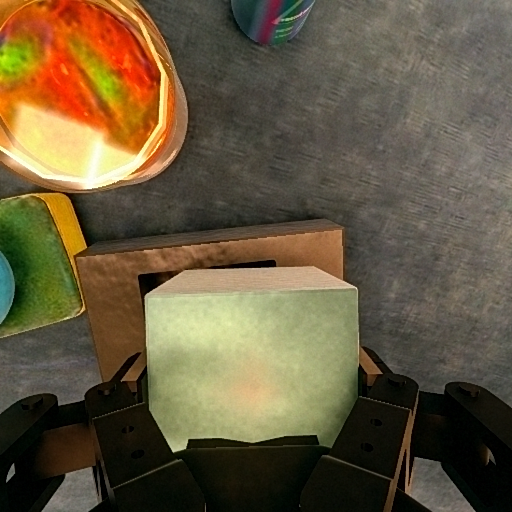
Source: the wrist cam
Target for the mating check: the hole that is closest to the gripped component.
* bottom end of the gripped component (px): (250, 333)
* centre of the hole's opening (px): (215, 331)
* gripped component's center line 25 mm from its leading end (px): (251, 349)
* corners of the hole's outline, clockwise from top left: (135, 274), (275, 259), (284, 380), (158, 397)
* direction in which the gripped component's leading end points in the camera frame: [-0.02, -0.05, 1.00]
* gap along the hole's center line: 12.8 mm
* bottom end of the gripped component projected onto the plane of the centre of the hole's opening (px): (249, 323)
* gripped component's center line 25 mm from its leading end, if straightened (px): (255, 358)
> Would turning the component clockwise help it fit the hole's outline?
No.
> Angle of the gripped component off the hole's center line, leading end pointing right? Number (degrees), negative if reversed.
3.8
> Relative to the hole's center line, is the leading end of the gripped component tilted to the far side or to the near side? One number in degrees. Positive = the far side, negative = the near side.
11.3
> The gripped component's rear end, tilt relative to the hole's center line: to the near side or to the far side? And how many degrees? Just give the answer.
11.3° to the near side
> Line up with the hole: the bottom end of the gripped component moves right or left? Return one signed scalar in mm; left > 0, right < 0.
19.7
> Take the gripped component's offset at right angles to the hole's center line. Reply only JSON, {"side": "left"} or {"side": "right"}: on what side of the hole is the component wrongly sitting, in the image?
{"side": "right"}
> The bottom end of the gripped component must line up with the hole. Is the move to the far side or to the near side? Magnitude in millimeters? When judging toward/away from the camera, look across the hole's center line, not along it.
3.0 mm to the far side
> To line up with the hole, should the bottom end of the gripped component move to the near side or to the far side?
far side
